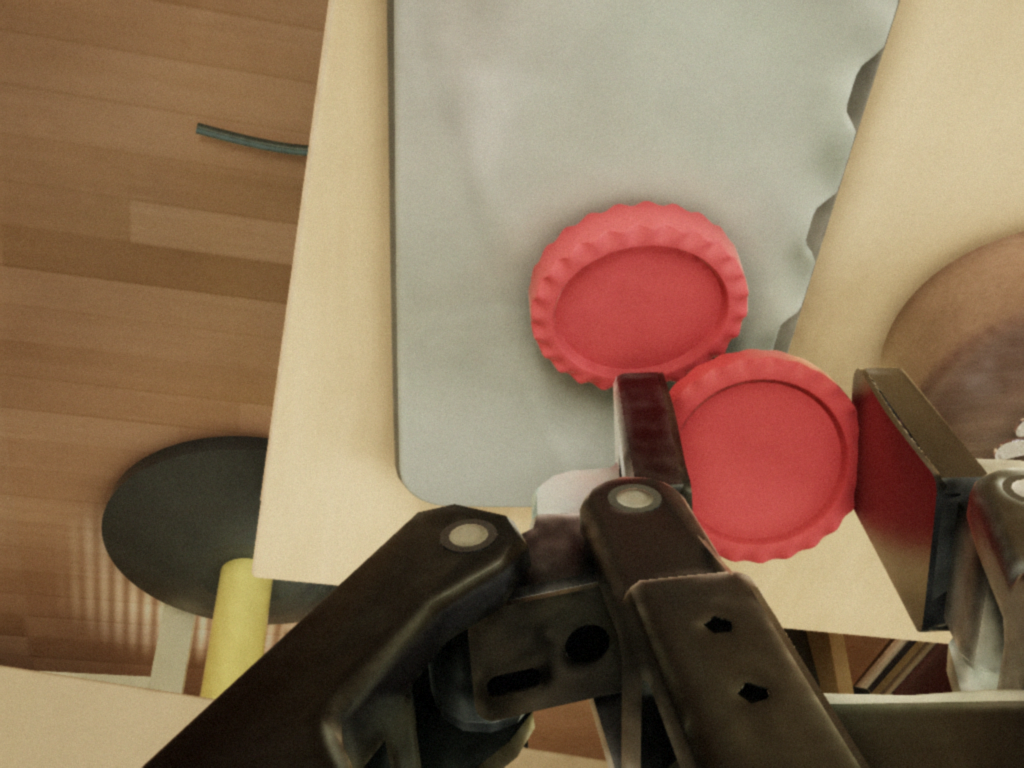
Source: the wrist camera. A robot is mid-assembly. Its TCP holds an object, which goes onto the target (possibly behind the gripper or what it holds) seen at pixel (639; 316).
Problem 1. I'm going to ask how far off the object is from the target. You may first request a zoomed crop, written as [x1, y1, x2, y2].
[370, 0, 990, 620]
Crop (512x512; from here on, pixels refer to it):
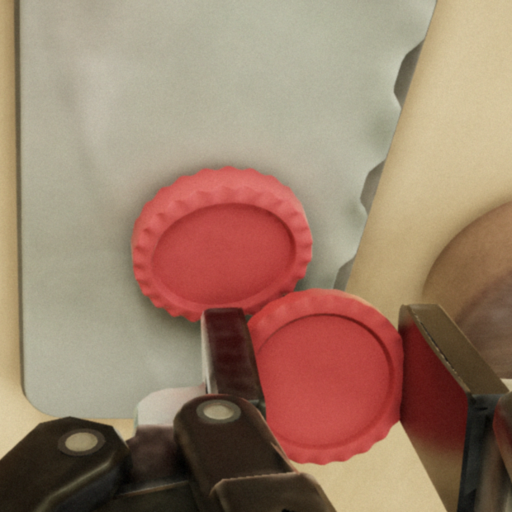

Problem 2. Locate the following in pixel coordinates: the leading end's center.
(315, 371)

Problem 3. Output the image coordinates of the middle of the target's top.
(222, 261)

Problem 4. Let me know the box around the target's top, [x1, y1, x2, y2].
[132, 188, 312, 325]

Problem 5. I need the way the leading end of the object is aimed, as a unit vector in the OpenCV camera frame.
[0.03, -0.27, 0.96]

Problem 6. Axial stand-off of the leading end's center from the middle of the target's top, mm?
10 mm

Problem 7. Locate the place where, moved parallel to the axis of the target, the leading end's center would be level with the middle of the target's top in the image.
(304, 330)

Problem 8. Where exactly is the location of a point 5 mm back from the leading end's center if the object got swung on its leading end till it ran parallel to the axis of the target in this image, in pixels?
(320, 392)

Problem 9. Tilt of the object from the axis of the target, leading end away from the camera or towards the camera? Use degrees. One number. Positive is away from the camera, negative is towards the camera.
29

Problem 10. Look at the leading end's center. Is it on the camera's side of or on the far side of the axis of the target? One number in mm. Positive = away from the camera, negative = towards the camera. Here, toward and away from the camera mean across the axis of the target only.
22

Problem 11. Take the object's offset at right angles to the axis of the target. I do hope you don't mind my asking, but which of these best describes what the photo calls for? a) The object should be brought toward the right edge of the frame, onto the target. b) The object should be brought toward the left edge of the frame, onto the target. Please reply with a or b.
b

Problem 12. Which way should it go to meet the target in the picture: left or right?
Left
